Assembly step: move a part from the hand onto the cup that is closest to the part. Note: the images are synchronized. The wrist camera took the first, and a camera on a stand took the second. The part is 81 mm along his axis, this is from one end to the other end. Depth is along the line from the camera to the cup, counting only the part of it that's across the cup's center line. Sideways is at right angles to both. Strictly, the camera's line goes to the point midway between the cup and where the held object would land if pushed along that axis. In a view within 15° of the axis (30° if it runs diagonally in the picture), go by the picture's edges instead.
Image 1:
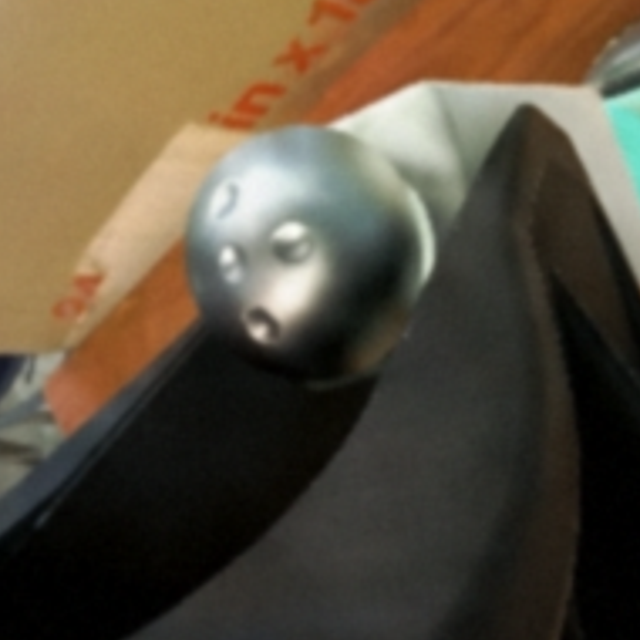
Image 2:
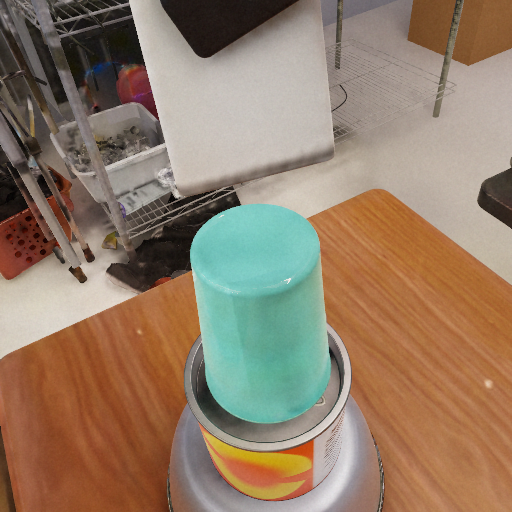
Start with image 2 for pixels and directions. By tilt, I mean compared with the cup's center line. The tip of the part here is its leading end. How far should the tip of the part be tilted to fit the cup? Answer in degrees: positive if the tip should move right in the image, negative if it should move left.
-3°
